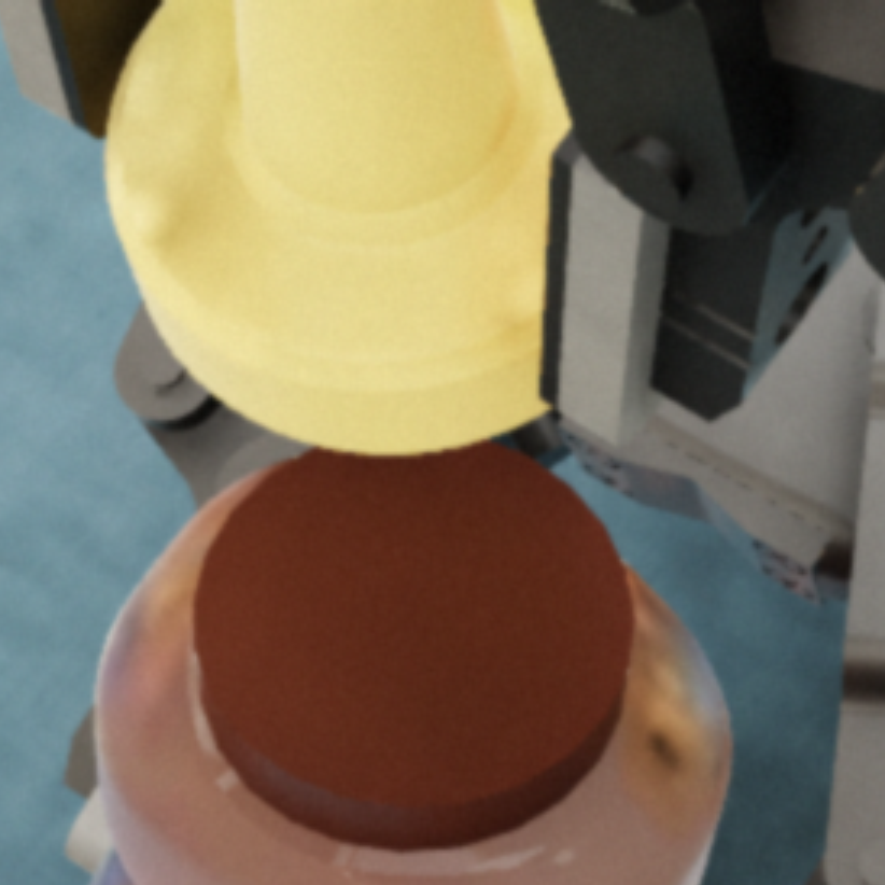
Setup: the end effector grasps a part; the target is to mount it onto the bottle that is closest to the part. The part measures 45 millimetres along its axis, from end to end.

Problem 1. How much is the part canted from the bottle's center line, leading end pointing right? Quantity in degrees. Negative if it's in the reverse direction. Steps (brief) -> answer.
Leading end at x=400, y=210
20 mm back along its center line: x=383, y=71
If it were straight, that would be at x=407, y=33
The difference has a component of 21.8 px left
At about 14.15 px/mm, that's 21.8 / 14.15 = 1.5 mm
Its top leans asin(1.5 / 20) = 4° that way, so its leading end points right
Answer: +4
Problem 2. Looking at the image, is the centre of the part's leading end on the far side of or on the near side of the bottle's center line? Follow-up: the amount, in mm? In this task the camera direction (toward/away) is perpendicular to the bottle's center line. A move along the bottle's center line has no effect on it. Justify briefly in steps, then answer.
Leading end at x=400, y=210, bottle at x=413, y=610
Gap along the axis ≈ 28.6 mm
Pushed straight on, it lands at x=391, y=419
Its miss has a component of 189.9 px to the far side
Scale that way ≈ 10.06 px/mm
Offset = 189.9 / 10.06 = 18.9 mm
Answer: far side, 18.9 mm
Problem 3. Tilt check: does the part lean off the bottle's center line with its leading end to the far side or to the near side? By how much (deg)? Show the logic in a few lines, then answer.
If it were straight, the part would be seen about 38° from end-on
It's seen about 29° from end-on
Its top leans 38 - 29 = 9° to the near side, so its leading end points to the far side
Answer: far side, 9°
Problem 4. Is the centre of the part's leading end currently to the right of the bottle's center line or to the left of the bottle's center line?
left
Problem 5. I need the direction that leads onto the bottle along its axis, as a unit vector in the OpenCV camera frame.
[0.04, 0.45, 0.89]
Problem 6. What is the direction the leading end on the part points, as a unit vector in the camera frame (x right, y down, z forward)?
[0.13, 0.31, 0.94]
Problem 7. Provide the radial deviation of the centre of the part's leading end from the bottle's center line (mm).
19.1 mm
